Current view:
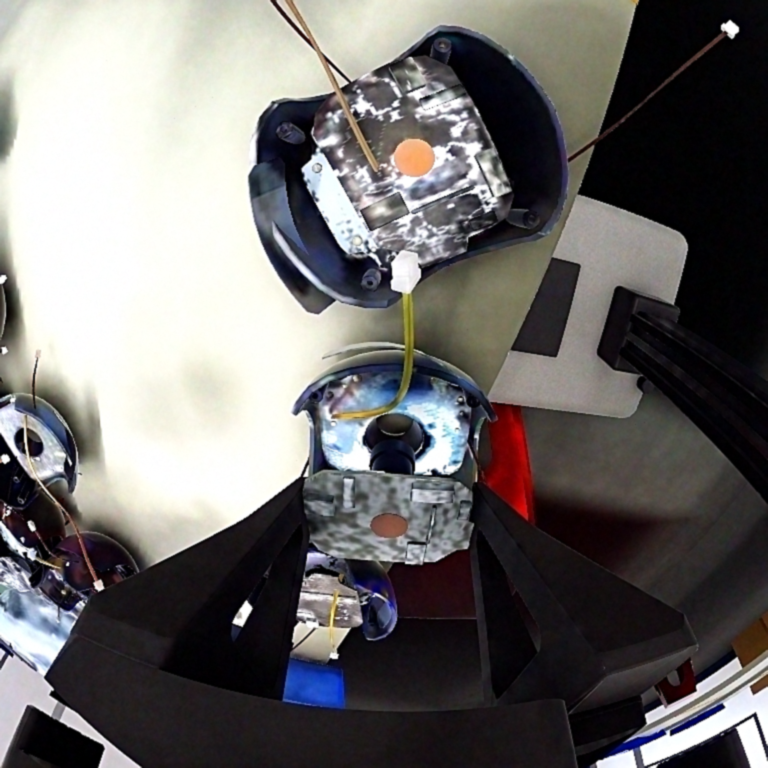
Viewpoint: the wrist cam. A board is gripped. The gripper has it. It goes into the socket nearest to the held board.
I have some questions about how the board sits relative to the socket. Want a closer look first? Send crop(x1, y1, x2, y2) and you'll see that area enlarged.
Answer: crop(310, 350, 530, 570)
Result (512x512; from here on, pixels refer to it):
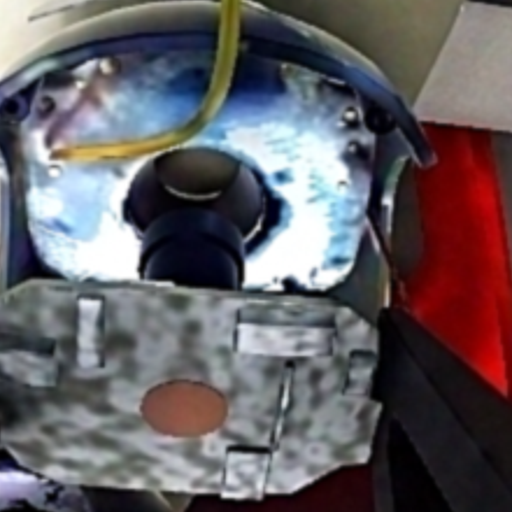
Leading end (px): (192, 247)
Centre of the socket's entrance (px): (195, 206)
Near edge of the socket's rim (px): (198, 147)
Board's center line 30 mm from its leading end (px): (185, 390)
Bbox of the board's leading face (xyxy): [140, 205, 244, 286]
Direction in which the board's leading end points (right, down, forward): [0.05, -0.46, 0.88]
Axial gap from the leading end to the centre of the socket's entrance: 16.2 mm
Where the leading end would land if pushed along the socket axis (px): (195, 189)
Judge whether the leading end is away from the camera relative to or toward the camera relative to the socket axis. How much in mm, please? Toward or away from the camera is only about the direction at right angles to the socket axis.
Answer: Toward, 3.5 mm
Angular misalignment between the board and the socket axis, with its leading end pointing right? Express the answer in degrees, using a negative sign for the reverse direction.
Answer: 0
